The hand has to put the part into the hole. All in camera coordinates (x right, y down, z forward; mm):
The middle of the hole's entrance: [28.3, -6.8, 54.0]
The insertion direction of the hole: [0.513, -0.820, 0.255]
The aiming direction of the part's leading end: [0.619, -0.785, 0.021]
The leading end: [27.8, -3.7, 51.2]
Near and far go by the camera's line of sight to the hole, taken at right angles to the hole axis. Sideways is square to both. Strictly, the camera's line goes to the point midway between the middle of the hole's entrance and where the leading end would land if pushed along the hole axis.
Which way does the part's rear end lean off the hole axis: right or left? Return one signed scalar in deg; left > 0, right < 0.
11.3

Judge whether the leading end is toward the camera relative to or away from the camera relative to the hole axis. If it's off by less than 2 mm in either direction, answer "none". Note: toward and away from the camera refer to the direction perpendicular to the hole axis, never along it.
none

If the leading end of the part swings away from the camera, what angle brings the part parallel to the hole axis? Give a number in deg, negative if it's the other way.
9.8
